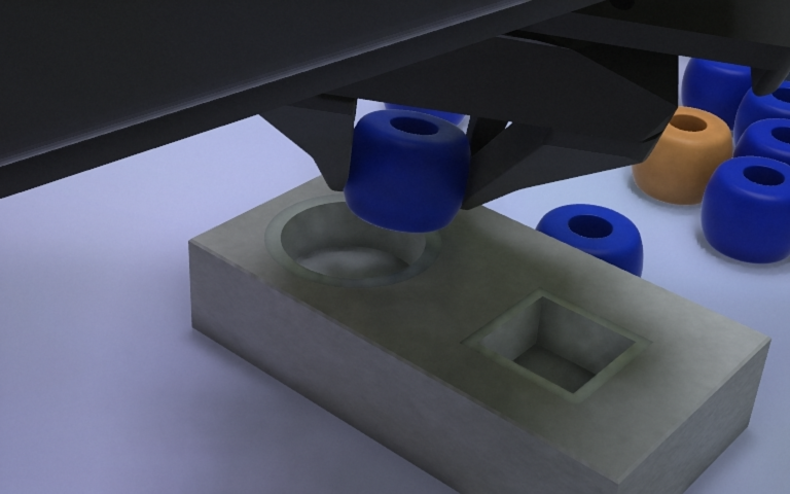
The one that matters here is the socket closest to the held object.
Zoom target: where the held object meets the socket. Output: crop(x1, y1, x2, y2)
crop(150, 10, 600, 460)
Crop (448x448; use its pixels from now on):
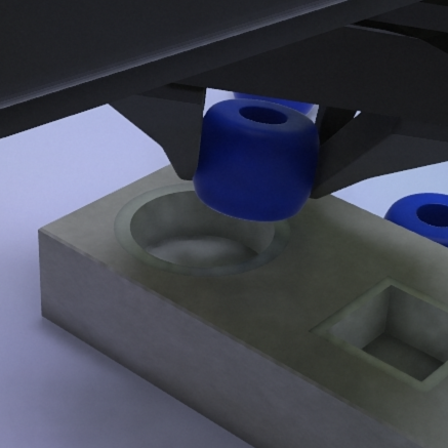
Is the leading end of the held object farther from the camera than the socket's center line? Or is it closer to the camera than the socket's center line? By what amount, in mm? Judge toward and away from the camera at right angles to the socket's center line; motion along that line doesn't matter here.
0 mm
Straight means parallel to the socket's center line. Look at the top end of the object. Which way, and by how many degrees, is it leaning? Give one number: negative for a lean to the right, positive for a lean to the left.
-6°
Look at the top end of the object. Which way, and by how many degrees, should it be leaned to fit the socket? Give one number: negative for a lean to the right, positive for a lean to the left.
+6°
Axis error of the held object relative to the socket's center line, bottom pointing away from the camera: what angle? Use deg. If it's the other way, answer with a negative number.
-8
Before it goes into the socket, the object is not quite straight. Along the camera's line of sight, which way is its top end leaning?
Away from the camera
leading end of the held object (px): (247, 202)
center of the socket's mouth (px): (202, 227)
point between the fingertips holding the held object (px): (251, 164)
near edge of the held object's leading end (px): (248, 224)
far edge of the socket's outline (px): (205, 190)
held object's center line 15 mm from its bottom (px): (258, 141)
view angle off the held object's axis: 68°
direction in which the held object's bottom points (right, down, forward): [-0.16, 0.90, 0.40]
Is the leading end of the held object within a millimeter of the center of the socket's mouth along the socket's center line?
no
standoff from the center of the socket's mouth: 7 mm
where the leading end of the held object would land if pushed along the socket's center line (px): (245, 228)
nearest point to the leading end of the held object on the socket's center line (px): (203, 200)
